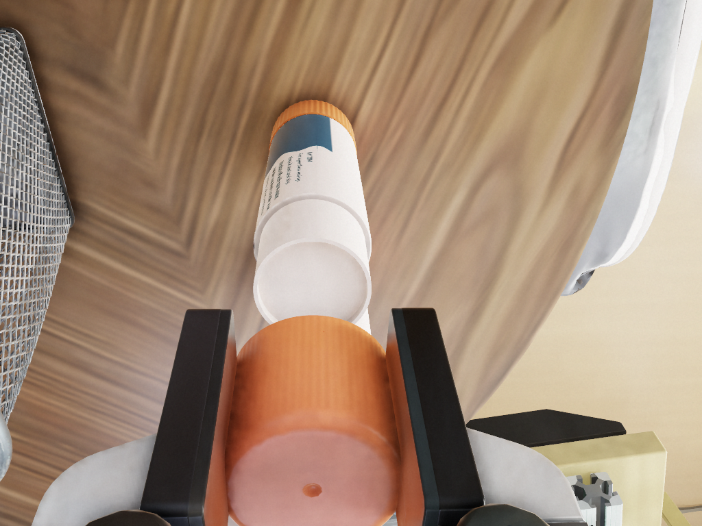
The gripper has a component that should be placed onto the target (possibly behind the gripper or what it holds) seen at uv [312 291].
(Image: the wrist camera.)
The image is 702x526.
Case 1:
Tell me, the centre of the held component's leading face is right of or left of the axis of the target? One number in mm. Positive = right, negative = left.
0.0

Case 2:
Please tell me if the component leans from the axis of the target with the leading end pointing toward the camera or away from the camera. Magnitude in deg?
toward, 1°

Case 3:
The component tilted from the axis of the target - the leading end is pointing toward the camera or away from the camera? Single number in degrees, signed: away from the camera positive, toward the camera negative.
-1

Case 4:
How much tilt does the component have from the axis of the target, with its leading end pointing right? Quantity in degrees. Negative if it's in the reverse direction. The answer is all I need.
0

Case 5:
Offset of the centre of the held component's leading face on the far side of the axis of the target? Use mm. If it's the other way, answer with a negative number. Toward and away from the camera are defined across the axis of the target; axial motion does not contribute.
3.8

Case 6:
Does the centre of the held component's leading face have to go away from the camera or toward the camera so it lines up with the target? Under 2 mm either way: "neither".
toward

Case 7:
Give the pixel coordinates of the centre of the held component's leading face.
(312, 380)

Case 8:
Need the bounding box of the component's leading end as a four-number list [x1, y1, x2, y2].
[232, 314, 392, 440]

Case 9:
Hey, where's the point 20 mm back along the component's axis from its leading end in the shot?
(312, 467)

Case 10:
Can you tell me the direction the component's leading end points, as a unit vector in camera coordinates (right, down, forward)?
[-0.05, -0.49, 0.87]

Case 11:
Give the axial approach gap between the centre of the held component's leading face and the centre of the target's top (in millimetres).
24.0 mm

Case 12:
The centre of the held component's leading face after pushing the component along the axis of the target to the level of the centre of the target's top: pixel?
(312, 307)

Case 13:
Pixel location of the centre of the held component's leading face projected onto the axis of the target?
(312, 363)
